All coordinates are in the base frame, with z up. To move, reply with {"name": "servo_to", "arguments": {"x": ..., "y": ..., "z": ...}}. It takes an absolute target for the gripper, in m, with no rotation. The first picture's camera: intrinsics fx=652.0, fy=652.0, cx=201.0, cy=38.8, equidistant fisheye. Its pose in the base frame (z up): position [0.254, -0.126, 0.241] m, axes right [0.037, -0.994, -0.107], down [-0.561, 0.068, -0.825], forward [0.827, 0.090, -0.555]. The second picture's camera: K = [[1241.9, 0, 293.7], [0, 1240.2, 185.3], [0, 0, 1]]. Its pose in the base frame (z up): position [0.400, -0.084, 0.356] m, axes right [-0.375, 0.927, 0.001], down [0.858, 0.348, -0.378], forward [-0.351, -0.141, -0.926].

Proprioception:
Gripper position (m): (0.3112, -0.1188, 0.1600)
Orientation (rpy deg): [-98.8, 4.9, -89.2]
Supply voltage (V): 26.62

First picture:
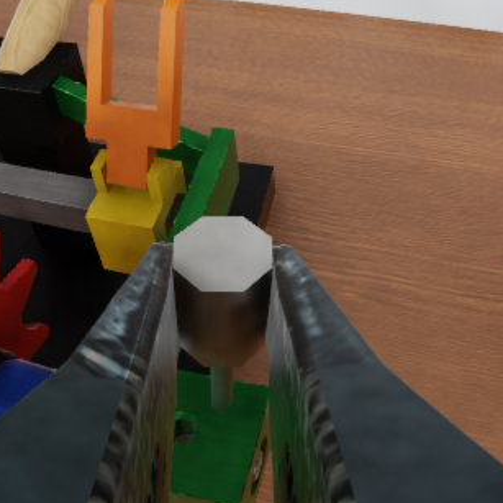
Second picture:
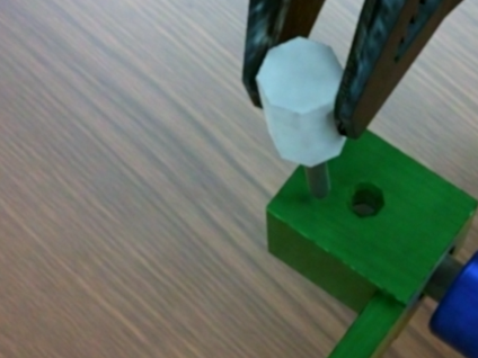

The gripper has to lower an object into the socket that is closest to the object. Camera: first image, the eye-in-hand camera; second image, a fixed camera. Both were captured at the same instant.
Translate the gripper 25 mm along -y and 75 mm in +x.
{"name": "servo_to", "arguments": {"x": 0.3862, "y": -0.1438, "z": 0.1600}}
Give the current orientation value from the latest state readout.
[-98.8, 4.9, -89.2]
